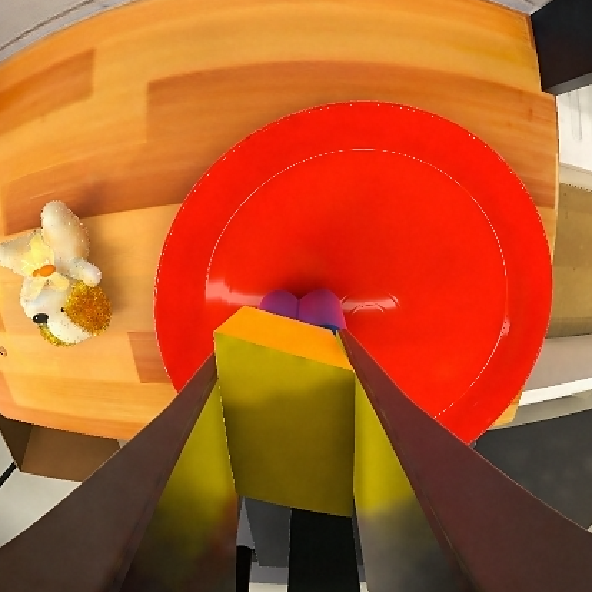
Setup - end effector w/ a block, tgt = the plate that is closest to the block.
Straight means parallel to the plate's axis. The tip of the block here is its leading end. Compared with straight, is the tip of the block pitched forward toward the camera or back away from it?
The tip is pitched back away from the camera.
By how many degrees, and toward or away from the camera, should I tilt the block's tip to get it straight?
12 degrees, toward the camera.
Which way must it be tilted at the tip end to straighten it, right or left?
right
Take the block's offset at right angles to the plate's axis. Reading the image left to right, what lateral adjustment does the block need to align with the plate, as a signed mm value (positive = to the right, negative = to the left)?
+32.5 mm
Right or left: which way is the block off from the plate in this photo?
It's off to the left.
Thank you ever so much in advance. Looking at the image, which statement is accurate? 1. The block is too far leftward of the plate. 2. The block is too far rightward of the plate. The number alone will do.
1
